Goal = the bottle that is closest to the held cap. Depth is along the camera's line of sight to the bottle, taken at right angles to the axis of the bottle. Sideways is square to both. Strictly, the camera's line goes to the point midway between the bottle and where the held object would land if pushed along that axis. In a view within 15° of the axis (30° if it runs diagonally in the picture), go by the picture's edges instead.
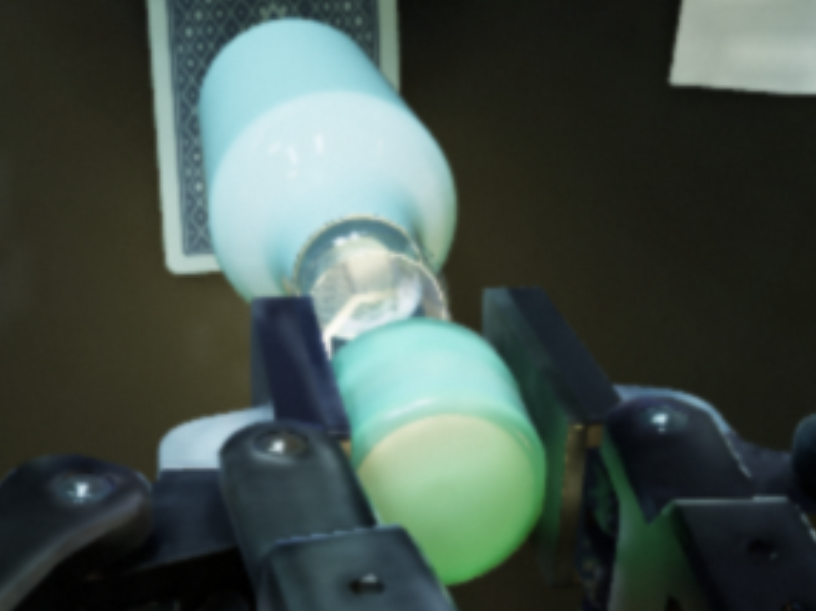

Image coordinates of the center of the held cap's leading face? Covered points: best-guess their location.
[410, 414]

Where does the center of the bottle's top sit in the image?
[388, 352]

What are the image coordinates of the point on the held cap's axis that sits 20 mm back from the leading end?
[441, 496]

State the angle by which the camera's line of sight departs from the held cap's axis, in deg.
29°

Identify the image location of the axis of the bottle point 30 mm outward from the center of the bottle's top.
[424, 446]

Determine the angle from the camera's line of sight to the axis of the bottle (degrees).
25°

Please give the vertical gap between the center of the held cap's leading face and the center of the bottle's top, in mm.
32 mm

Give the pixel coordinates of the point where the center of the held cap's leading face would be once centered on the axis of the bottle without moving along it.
[427, 455]

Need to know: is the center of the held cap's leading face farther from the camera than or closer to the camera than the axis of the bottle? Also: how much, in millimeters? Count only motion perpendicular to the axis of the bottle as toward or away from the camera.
closer, 6 mm
